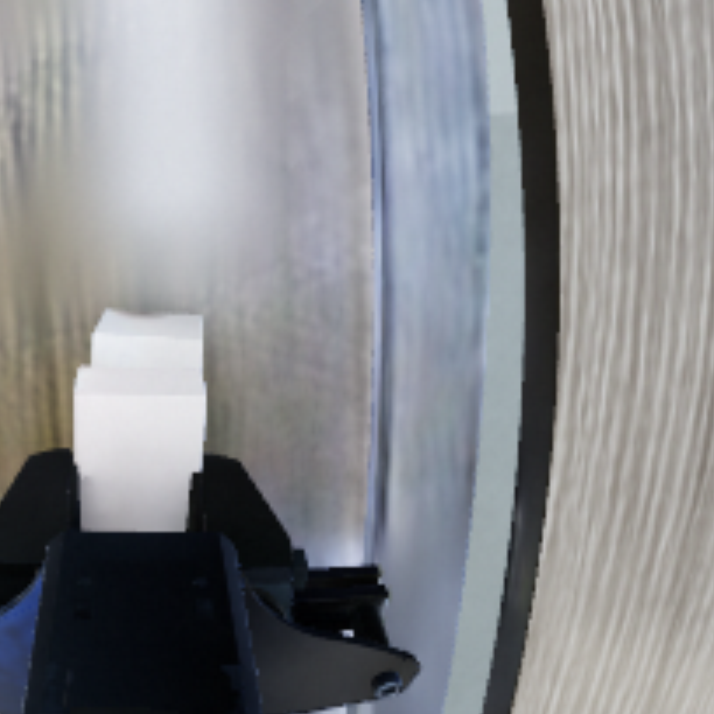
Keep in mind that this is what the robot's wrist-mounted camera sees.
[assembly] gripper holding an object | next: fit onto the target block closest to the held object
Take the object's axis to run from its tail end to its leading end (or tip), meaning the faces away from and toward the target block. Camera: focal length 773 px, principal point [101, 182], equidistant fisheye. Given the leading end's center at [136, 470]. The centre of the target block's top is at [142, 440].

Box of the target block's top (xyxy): [84, 333, 204, 536]
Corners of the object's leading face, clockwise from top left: [78, 364], [201, 366], [187, 559], [79, 557]
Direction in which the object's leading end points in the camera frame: [0.04, -0.21, 0.98]
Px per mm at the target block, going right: 3.7
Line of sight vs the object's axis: 33°
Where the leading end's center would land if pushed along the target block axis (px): [141, 440]
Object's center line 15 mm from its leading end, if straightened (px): [131, 496]
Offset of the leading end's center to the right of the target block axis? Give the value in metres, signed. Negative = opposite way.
-0.0001
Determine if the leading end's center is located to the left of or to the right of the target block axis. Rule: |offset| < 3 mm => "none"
none
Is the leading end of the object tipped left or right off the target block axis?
Left
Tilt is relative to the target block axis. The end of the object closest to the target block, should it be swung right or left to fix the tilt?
It should be swung right.
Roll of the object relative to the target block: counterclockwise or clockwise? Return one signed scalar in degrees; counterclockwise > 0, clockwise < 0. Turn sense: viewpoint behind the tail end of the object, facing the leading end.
2
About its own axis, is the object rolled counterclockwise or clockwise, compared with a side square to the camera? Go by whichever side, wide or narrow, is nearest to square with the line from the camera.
Clockwise
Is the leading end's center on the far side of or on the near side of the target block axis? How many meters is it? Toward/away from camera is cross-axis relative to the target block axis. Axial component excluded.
Far side, 0.0002 m
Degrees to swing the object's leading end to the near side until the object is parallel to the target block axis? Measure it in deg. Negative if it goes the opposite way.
-8
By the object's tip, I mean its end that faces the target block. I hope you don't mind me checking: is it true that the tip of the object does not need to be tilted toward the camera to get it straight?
Yes
